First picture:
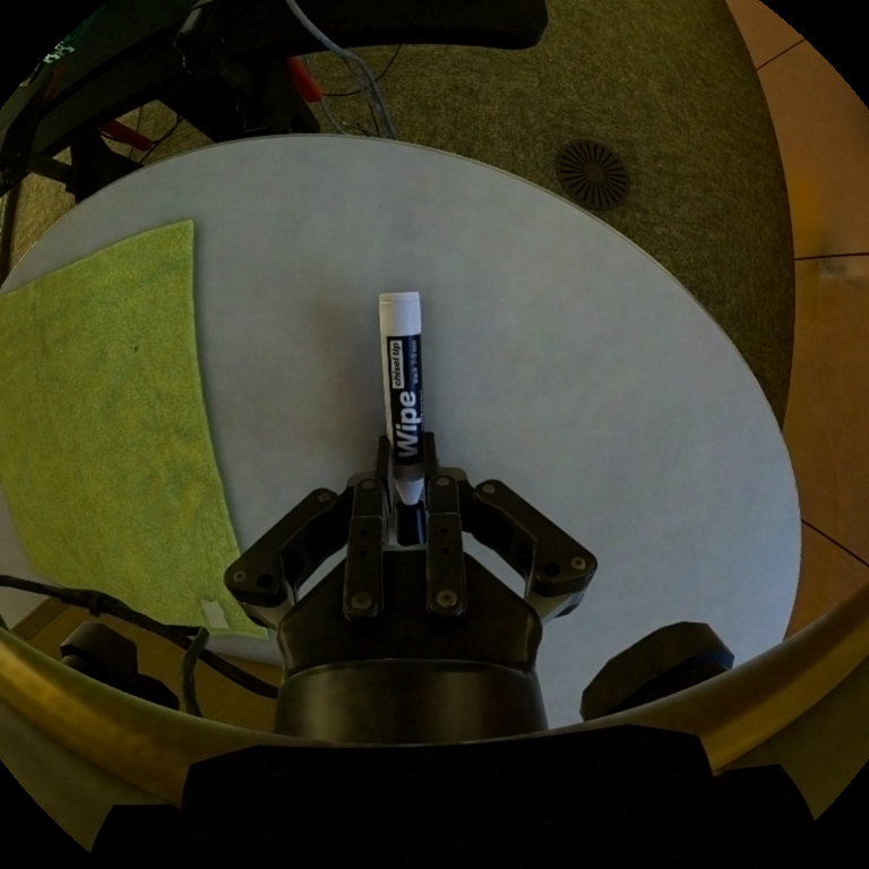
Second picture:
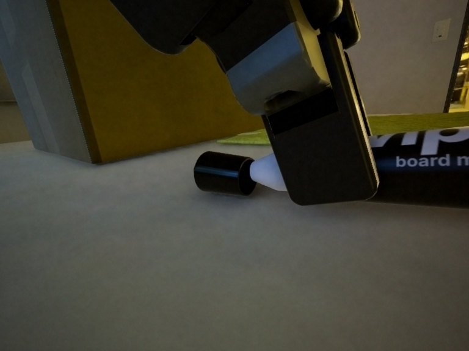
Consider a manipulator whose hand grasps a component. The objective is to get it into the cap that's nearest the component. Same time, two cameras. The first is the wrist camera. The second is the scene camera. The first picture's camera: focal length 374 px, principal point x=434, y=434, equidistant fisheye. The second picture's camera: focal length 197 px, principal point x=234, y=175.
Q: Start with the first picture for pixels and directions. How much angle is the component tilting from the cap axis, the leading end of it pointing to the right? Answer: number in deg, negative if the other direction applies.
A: 0

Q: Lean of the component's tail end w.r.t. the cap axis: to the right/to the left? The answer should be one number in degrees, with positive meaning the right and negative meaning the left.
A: 0

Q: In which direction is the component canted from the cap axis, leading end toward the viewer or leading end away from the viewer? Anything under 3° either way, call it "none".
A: Away

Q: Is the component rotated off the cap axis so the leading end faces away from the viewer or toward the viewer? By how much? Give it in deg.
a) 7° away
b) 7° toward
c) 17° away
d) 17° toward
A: a

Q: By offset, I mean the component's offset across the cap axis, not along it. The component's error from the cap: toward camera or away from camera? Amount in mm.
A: Toward camera, 3.2 mm.

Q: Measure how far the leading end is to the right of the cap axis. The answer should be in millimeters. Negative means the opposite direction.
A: 0.4

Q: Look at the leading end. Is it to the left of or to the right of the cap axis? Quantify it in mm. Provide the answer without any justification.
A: 0.4 mm right
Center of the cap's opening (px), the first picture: x=410, y=504
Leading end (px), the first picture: x=410, y=501
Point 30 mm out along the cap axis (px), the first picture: x=406, y=453
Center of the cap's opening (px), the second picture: x=248, y=177
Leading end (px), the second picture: x=255, y=171
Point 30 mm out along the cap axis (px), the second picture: x=326, y=187
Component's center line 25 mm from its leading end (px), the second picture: x=321, y=170
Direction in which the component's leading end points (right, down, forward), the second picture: [-0.79, 0.00, 0.62]
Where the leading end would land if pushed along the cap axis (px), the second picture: x=247, y=170
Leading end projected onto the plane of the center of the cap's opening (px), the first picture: x=411, y=507

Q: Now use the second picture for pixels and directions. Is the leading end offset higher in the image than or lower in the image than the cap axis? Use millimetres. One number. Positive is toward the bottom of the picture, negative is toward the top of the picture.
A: -2.7
